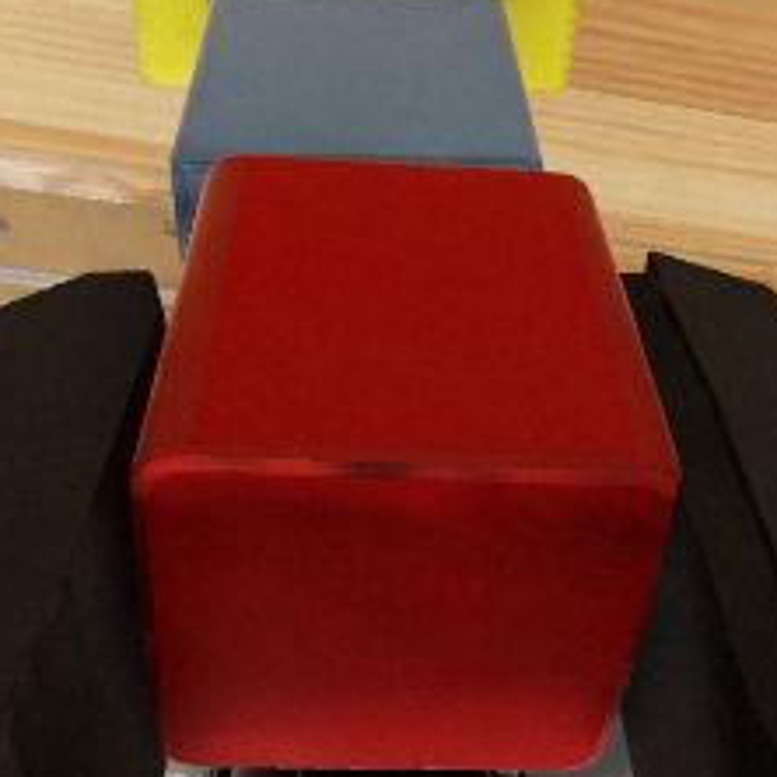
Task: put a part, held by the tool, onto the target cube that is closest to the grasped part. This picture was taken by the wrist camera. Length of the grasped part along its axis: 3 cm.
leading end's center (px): (389, 308)
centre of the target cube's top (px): (355, 302)
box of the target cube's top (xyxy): [162, 159, 550, 417]
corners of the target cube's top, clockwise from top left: (162, 159), (550, 165), (511, 417), (194, 416)
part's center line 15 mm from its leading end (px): (393, 446)
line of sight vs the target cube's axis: 43°
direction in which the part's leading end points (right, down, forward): [-0.03, -0.54, 0.84]
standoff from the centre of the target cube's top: 0.2 cm
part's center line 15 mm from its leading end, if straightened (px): (392, 457)
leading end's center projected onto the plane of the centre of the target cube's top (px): (388, 295)
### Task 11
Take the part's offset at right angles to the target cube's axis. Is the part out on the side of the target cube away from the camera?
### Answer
No
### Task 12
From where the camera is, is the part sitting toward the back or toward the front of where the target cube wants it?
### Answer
front
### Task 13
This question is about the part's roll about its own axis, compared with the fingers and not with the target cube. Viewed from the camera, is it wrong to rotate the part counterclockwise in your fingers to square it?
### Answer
No
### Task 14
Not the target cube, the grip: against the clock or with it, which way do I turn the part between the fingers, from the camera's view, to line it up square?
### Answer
against
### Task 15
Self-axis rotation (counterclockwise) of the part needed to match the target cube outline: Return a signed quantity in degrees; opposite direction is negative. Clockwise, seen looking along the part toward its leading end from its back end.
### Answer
3
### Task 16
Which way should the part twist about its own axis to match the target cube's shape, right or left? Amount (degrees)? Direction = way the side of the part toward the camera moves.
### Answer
3° left
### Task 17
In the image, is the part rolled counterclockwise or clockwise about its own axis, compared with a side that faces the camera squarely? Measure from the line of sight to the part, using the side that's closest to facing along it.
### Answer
clockwise
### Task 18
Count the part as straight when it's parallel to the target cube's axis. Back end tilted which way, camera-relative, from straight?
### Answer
Toward the camera.
